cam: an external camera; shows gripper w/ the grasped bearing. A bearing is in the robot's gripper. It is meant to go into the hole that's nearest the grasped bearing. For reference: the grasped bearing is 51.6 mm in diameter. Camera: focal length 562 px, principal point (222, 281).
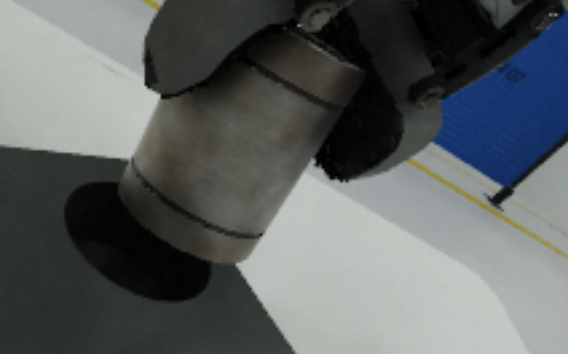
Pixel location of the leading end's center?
(187, 217)

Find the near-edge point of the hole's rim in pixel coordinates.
(110, 280)

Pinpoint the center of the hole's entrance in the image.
(142, 238)

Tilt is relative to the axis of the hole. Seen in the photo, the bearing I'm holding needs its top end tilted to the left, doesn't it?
No

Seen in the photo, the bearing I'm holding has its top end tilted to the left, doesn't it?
Yes

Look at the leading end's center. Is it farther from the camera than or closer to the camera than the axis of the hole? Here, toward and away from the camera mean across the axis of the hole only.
Farther

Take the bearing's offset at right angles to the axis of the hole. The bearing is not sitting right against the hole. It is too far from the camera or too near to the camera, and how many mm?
Too far from the camera, by 7 mm.

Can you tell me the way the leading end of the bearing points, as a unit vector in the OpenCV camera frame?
[-0.48, 0.76, 0.45]

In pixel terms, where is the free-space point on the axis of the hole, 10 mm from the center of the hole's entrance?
(155, 218)

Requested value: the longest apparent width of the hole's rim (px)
164

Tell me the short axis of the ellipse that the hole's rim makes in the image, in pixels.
94

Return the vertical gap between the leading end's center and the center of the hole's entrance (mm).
13

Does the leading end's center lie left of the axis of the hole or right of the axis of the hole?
Right

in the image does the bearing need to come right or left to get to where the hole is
left

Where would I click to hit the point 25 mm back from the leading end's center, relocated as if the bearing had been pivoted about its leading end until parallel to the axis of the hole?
(225, 164)

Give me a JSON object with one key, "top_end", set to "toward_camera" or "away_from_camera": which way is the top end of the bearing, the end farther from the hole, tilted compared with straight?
{"top_end": "away_from_camera"}

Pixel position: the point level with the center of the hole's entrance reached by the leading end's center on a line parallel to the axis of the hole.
(168, 243)

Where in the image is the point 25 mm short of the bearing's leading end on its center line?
(220, 156)
